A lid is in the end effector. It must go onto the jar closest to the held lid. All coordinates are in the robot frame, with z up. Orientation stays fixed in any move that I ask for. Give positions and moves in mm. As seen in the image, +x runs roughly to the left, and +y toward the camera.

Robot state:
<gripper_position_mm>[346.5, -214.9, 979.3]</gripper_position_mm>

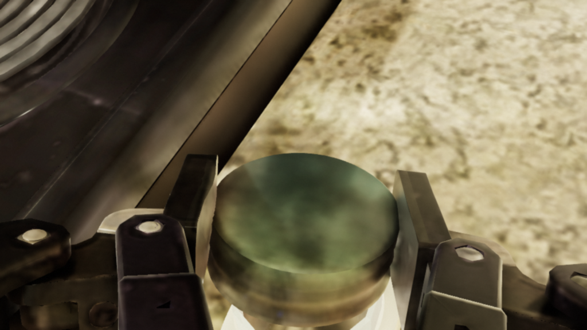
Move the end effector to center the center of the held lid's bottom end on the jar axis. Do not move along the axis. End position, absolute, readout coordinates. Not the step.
[346.3, -214.9, 979.3]
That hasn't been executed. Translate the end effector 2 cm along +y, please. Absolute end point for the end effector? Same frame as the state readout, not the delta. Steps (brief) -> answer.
Now at [346.5, -214.9, 979.3]
Move by [0.0, 20.0, 0.0]
x: 346.5 + 0.0 = 346.5
y: -214.9 + 20.0 = -194.9
z: 979.3 + 0.0 = 979.3
So: [346.5, -194.9, 979.3]
